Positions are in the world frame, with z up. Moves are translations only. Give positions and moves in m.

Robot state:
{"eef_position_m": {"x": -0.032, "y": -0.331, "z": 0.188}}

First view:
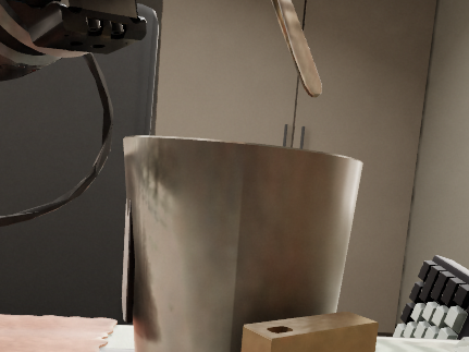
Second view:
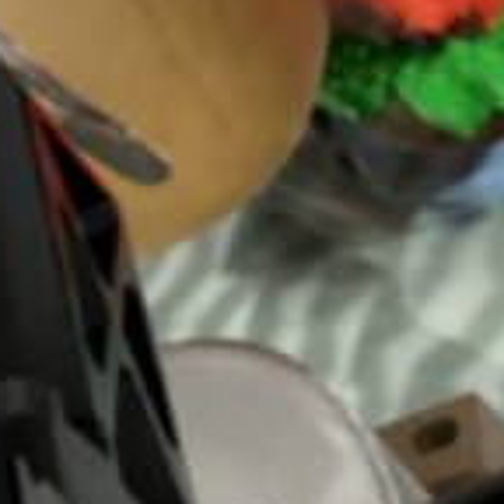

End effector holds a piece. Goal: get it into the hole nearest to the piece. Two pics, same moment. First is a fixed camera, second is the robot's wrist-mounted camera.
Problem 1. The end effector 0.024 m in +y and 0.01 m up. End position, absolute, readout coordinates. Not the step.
{"x": -0.032, "y": -0.307, "z": 0.198}
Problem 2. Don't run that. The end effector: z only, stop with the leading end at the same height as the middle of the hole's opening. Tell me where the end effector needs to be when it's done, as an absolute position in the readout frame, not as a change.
{"x": -0.032, "y": -0.331, "z": 0.123}
